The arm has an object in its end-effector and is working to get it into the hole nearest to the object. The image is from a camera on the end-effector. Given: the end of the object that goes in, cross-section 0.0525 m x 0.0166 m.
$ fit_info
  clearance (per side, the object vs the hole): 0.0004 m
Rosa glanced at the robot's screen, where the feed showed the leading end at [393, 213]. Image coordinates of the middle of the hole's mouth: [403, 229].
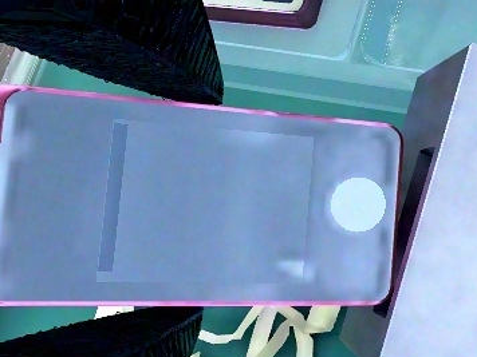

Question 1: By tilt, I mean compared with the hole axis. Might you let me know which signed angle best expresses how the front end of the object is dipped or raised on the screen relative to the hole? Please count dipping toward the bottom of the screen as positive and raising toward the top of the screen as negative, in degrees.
-13°

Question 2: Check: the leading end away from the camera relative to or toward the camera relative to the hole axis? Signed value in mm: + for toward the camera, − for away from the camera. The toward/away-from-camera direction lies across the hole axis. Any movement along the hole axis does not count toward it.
5.8

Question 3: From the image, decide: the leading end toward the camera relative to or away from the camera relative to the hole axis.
toward
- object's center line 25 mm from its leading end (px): [306, 209]
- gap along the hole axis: 6.0 mm
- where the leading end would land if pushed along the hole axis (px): [412, 219]
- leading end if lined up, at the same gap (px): [385, 224]
